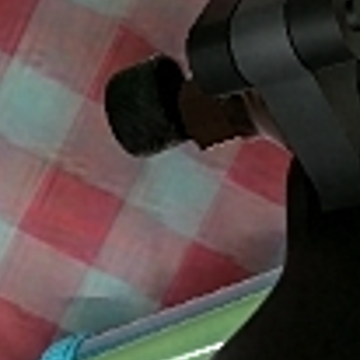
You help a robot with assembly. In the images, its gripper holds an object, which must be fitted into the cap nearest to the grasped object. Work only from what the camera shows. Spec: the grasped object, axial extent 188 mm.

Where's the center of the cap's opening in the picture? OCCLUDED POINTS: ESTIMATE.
(176, 95)
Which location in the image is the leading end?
(197, 115)
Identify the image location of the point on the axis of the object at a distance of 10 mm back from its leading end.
(225, 103)
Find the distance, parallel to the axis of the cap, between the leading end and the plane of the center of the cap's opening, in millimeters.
3.2 mm
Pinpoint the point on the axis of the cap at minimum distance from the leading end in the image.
(185, 91)
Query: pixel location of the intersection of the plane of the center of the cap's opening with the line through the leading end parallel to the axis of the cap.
(188, 118)
